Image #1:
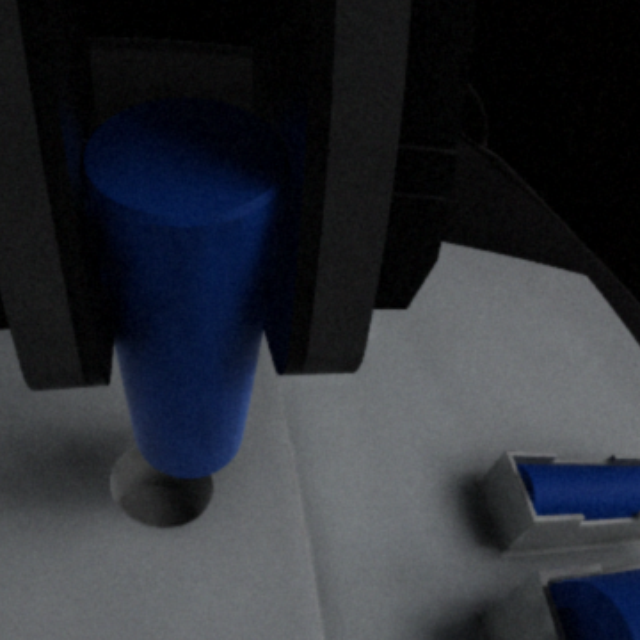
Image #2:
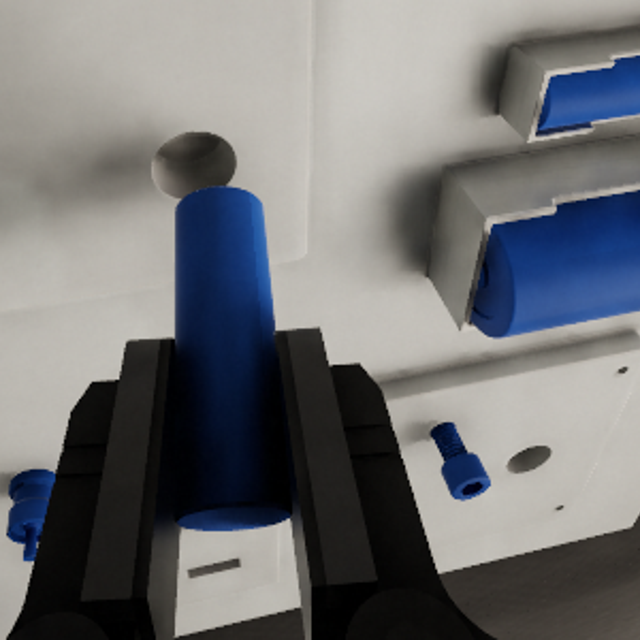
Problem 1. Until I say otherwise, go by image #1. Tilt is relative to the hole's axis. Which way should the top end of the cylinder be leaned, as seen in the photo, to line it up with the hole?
Right

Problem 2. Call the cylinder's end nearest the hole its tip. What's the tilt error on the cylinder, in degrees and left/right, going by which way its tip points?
5.2° right

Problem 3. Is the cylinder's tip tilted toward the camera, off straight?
No.

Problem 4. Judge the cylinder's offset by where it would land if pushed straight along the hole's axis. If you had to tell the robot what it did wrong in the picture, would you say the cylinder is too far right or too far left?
I'd say it's too far right.
